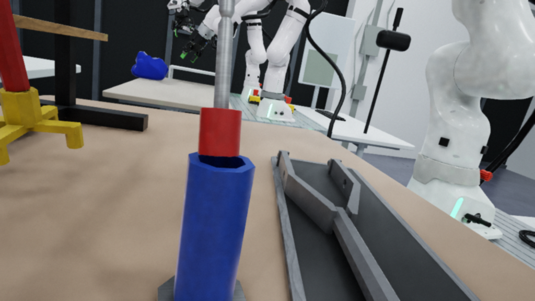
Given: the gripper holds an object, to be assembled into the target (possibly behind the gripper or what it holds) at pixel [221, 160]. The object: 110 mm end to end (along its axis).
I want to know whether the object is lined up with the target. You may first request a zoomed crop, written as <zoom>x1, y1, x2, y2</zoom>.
<zoom>110, 0, 310, 200</zoom>
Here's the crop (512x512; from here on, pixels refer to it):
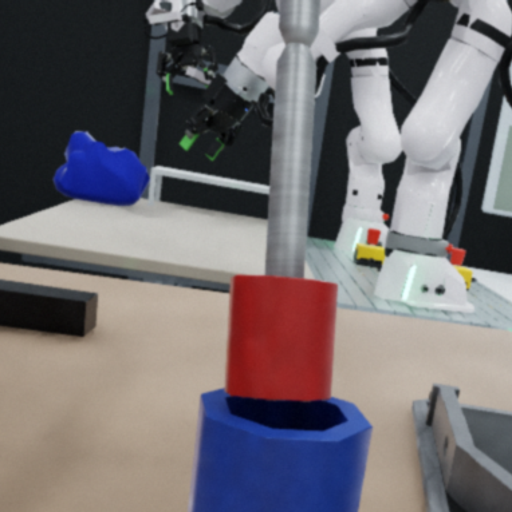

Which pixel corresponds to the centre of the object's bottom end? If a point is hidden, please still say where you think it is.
(277, 396)

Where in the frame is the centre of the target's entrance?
(286, 409)

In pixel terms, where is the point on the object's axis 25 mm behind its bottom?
(285, 257)

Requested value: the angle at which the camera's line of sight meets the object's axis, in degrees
85

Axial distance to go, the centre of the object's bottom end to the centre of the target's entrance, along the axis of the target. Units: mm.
2.8 mm

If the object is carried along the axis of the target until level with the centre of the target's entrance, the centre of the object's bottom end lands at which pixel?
(275, 410)

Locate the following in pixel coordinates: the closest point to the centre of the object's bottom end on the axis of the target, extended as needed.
(288, 394)

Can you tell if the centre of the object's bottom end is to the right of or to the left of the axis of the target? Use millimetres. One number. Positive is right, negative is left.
-2.0

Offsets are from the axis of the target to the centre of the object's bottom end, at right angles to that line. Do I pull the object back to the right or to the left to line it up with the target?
right

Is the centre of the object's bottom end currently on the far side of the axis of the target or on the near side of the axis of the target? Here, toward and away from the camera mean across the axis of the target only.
Near side

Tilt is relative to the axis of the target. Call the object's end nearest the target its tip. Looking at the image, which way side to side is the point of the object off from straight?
Right

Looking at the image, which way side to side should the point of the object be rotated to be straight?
Left

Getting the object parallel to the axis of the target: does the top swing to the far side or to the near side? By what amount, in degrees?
12° to the near side

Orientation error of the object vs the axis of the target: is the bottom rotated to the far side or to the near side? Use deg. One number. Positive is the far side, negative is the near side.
-12
